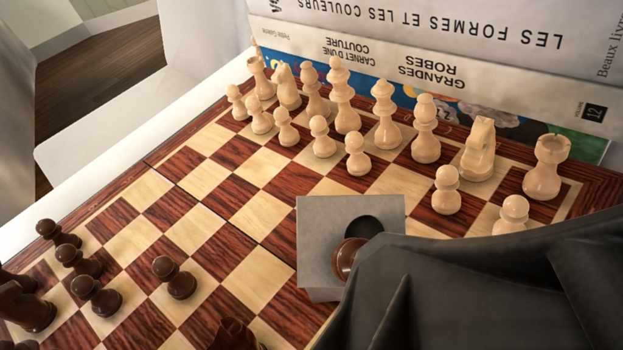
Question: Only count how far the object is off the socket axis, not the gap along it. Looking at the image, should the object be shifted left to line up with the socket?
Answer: No

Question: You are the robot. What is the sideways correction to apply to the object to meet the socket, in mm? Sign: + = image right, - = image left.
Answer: +7.0 mm

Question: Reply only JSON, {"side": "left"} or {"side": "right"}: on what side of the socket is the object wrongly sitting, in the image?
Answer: {"side": "left"}

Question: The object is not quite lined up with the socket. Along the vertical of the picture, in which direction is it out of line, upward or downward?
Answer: Downward

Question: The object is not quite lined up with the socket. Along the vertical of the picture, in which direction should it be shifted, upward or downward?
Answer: Upward

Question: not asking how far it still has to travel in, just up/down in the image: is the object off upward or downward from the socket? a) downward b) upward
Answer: a
